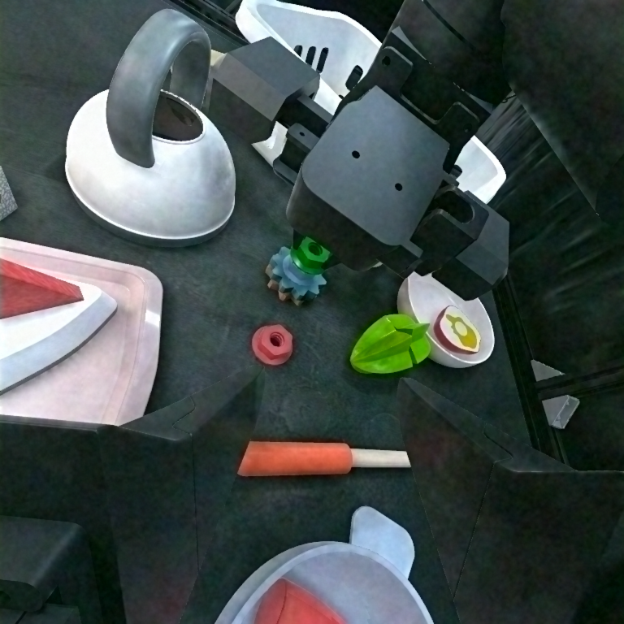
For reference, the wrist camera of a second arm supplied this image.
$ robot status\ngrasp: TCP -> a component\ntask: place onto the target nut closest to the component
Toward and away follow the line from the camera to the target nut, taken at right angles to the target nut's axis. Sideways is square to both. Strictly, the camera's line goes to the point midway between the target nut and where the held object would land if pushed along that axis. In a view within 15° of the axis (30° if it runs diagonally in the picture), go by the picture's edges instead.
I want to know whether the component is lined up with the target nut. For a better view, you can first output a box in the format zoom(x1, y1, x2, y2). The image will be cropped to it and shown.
zoom(260, 220, 360, 320)
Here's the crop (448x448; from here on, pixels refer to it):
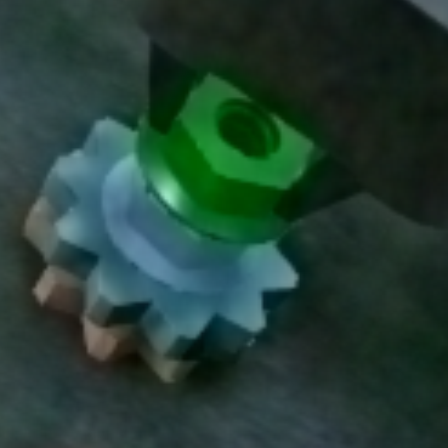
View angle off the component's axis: 45°
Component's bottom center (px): (220, 169)
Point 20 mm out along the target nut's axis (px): (252, 120)
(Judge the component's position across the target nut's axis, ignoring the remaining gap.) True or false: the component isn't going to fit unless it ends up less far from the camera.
False
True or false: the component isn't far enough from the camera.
True
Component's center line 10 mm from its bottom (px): (242, 136)
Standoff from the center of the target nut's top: 9 mm
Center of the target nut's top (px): (205, 186)
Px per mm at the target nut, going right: 5.3
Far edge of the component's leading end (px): (256, 117)
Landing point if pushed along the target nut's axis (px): (201, 196)
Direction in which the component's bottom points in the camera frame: [-0.41, 0.45, 0.79]
